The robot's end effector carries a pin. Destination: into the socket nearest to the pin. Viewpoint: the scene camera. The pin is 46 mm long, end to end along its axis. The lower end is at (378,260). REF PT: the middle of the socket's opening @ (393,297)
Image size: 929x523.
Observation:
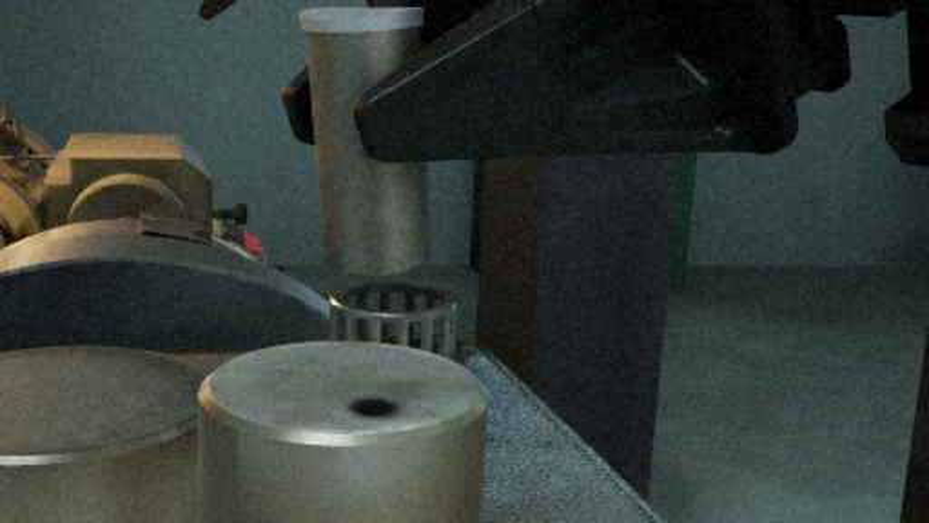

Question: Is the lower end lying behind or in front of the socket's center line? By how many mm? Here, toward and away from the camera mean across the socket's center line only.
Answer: 6 mm in front

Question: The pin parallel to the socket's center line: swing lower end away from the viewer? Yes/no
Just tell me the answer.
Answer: no

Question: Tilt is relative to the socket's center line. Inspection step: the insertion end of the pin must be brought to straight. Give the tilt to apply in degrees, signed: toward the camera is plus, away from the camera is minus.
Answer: 5°

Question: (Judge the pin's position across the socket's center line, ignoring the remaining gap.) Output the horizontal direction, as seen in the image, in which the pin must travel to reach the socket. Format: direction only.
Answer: right

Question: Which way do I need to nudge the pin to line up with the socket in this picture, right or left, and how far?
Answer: Right, 3 mm

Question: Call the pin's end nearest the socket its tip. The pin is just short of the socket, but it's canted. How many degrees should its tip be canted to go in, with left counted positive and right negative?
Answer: +5°
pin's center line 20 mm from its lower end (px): (371,155)
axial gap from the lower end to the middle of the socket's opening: 9 mm
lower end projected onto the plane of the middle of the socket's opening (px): (376,305)
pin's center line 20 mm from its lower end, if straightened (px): (381,153)
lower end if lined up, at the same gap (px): (395,254)
